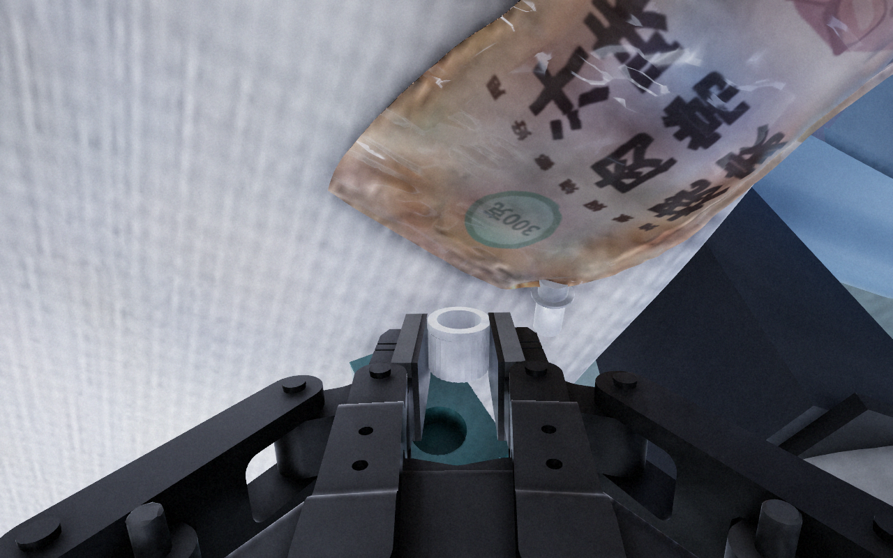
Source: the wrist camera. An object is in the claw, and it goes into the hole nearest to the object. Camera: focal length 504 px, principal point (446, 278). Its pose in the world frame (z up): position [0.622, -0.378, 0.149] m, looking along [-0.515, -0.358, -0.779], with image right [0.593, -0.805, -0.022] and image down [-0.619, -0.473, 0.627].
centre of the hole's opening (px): (438, 429)
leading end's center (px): (458, 367)
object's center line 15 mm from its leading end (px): (459, 323)
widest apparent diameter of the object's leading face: 60 px
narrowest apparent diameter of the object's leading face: 31 px
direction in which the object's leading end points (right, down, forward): [0.00, 0.94, 0.35]
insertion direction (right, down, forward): [0.01, 0.78, 0.63]
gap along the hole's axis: 33.3 mm
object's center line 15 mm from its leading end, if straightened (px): (458, 333)
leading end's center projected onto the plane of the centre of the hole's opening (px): (458, 430)

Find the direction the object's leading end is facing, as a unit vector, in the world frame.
[-0.76, -0.57, 0.32]

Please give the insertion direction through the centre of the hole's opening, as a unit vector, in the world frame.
[-0.80, -0.60, 0.00]

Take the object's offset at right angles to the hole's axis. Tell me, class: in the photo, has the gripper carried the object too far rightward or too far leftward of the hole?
It has carried it too far rightward.

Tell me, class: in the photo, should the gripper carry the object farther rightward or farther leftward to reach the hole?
It should carry it farther leftward.

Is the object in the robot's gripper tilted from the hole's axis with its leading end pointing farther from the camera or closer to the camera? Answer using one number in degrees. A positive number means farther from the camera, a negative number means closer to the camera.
-18

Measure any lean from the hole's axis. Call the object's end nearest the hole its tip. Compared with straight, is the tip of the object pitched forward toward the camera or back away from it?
The tip is pitched forward toward the camera.

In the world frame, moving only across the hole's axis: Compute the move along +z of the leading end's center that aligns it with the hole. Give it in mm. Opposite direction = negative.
-0.3
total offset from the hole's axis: 7.0 mm
